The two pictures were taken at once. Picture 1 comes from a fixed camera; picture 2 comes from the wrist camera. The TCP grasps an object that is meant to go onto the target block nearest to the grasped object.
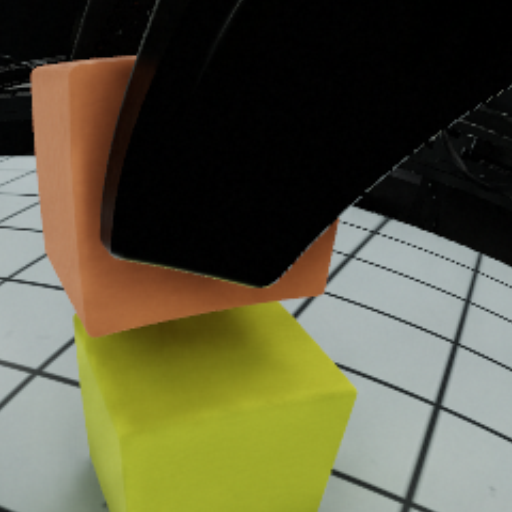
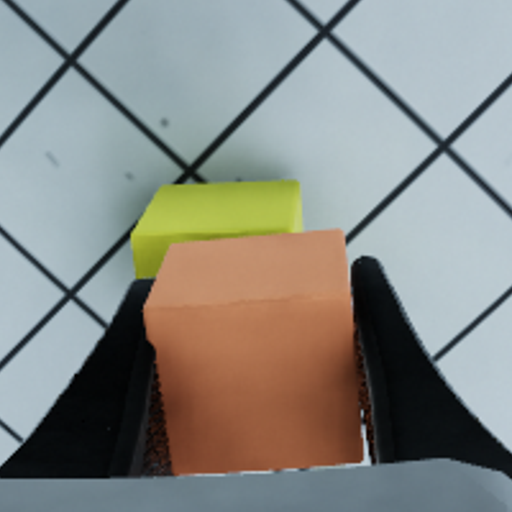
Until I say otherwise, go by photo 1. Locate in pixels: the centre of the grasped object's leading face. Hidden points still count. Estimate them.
(172, 267)

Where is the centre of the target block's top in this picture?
(206, 341)

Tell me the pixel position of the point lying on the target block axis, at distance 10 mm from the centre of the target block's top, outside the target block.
(211, 282)

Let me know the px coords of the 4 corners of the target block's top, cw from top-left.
(70, 310), (264, 281), (363, 391), (119, 440)

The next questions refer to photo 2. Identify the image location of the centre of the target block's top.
(216, 307)

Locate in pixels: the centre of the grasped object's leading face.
(264, 313)

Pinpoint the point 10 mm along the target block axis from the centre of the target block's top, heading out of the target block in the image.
(210, 328)

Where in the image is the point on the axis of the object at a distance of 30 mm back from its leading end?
(257, 382)

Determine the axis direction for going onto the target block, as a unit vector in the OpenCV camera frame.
[0.11, -0.21, 0.97]

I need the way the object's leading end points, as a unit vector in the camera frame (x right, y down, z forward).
[0.07, -0.17, 0.98]

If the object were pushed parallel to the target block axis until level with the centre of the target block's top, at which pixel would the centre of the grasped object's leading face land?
(267, 297)

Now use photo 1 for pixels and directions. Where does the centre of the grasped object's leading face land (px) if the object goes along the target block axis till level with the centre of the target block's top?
(170, 309)

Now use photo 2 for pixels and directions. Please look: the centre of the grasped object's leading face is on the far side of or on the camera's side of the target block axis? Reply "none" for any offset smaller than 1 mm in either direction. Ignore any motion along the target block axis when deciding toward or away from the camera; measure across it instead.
camera's side

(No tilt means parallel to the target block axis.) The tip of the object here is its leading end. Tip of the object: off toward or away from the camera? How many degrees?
Away, 2°

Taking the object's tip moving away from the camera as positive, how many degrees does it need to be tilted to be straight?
-2°

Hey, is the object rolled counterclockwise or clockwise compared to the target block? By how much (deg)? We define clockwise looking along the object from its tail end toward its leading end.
counterclockwise, 3 degrees

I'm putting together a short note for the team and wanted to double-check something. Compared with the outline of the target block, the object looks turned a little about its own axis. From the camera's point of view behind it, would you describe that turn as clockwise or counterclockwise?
Counterclockwise

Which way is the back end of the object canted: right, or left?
It's canted right.

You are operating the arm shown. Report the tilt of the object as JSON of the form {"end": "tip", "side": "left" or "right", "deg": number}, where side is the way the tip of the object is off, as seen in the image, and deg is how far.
{"end": "tip", "side": "left", "deg": 2}
